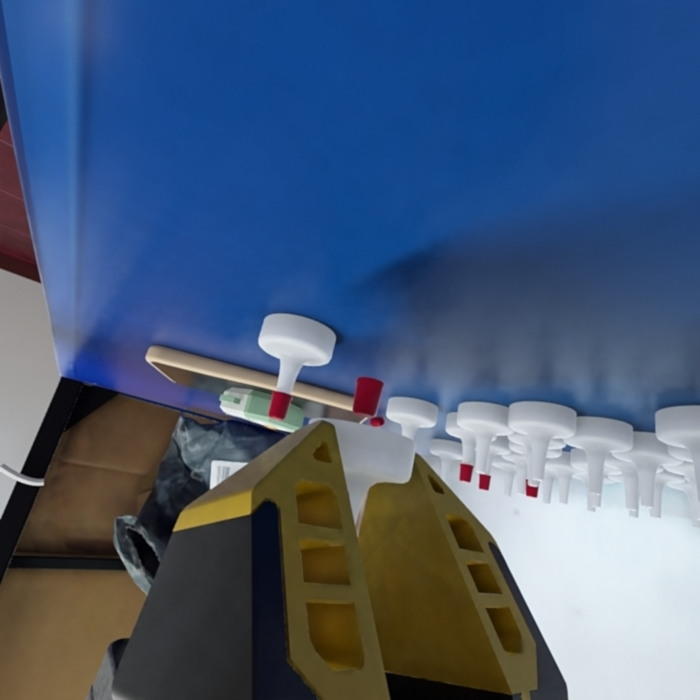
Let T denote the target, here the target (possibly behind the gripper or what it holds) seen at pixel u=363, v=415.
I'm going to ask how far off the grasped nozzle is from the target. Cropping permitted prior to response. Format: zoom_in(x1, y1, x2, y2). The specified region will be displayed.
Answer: zoom_in(300, 380, 480, 560)
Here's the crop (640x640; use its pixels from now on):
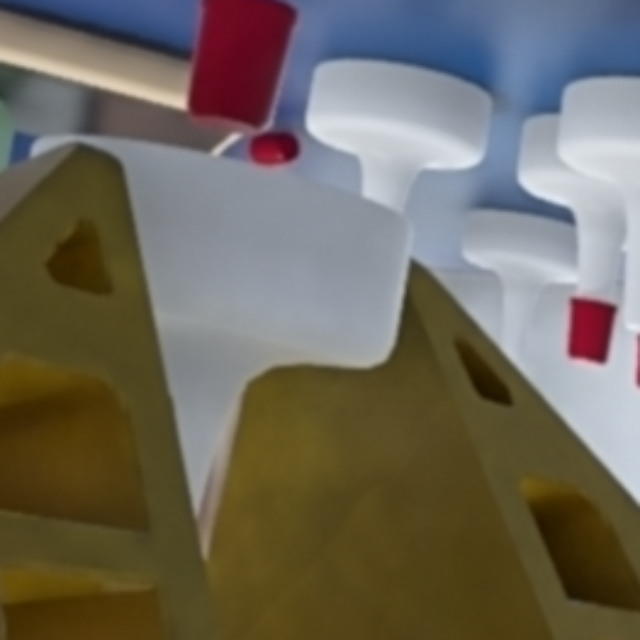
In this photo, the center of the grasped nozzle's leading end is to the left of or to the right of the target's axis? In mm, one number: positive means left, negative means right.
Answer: -0.6
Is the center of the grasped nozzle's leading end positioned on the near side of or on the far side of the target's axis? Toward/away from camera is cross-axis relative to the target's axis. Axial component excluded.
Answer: far side
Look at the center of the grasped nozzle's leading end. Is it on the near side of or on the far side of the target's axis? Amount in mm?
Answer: far side, 3.6 mm
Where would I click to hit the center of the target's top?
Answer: [226, 125]
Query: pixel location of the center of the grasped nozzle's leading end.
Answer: [221, 187]
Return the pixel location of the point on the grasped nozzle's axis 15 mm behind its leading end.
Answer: [183, 371]
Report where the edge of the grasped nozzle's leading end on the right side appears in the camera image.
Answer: [412, 229]
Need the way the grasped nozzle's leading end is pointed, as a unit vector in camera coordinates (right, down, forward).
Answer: [0.22, -0.92, 0.32]
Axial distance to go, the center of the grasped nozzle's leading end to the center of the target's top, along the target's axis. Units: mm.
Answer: 4.4 mm
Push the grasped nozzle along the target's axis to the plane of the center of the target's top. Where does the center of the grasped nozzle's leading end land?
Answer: [232, 135]
